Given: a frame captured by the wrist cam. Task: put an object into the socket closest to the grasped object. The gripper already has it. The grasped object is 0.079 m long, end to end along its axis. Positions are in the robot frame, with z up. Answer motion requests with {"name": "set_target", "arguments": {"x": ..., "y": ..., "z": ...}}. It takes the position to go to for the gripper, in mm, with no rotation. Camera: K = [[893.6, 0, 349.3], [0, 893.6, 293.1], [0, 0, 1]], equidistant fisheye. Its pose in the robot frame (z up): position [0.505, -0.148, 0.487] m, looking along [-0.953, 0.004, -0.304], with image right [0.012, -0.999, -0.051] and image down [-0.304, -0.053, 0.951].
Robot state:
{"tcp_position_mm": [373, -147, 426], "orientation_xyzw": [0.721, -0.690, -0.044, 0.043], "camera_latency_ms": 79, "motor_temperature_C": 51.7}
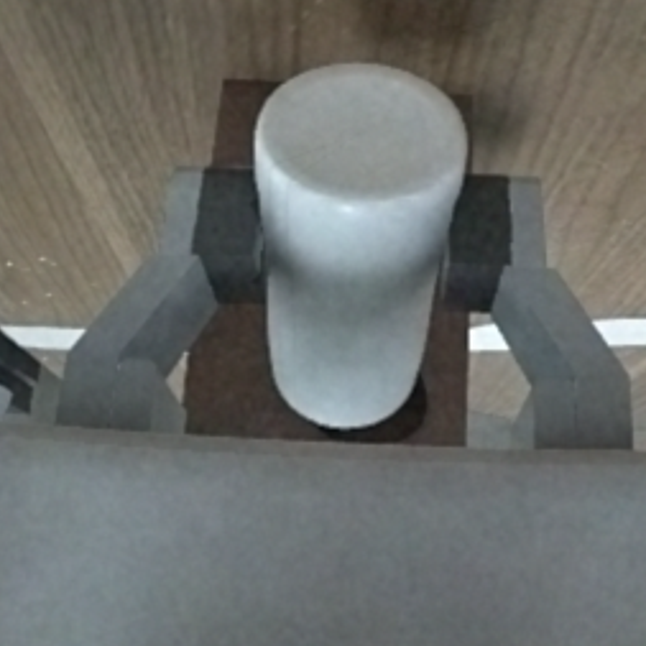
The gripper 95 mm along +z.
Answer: {"name": "set_target", "arguments": {"x": 373, "y": -147, "z": 521}}
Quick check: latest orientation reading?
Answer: [0.721, -0.690, -0.044, 0.043]
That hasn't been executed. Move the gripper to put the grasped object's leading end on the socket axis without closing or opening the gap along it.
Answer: {"name": "set_target", "arguments": {"x": 373, "y": -153, "z": 426}}
